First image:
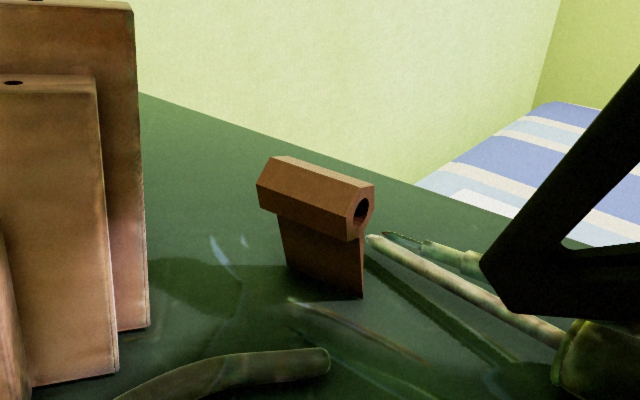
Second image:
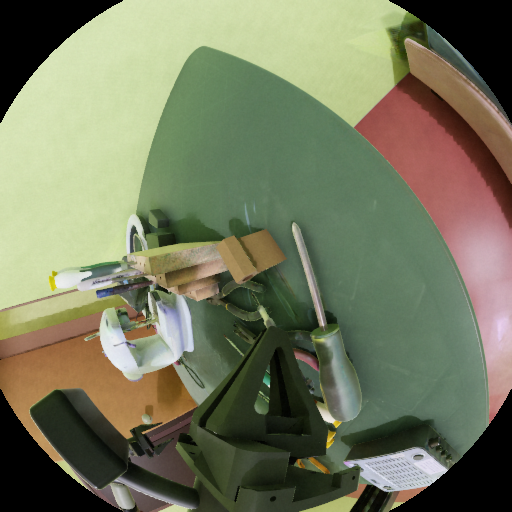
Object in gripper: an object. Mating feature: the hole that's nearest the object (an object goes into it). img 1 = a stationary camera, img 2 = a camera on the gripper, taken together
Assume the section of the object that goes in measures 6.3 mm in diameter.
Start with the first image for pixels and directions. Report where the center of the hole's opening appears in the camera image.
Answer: [361, 213]
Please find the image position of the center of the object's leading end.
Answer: [382, 232]
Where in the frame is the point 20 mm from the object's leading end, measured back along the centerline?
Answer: [453, 257]
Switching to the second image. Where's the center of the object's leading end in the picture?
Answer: [251, 292]
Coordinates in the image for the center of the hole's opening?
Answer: [247, 277]
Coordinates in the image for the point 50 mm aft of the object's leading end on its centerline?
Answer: [286, 352]
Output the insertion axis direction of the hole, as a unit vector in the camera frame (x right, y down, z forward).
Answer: [-0.52, -0.81, 0.29]
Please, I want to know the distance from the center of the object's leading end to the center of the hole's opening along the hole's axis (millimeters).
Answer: 9.5 mm
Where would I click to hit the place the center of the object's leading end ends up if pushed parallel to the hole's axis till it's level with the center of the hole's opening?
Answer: [244, 281]
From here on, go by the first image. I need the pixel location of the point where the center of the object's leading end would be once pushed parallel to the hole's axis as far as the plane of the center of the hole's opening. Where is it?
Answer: [351, 221]
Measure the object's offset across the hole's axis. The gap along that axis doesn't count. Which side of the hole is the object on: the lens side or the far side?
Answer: the lens side
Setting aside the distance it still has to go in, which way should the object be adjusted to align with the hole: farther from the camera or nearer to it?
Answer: Farther
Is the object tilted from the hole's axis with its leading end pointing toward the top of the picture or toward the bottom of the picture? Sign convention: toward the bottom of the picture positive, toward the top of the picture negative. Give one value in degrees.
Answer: 1
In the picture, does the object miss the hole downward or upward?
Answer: It misses downward in the picture.
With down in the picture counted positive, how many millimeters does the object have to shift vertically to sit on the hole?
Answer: -3.0 mm
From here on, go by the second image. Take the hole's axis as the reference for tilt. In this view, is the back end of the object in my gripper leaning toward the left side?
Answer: Yes
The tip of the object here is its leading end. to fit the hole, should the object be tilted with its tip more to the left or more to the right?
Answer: left
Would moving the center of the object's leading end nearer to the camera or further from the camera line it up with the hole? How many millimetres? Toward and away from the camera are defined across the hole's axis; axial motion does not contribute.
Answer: nearer, 4.3 mm
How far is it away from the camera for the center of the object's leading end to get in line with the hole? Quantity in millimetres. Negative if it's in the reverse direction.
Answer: -4.3
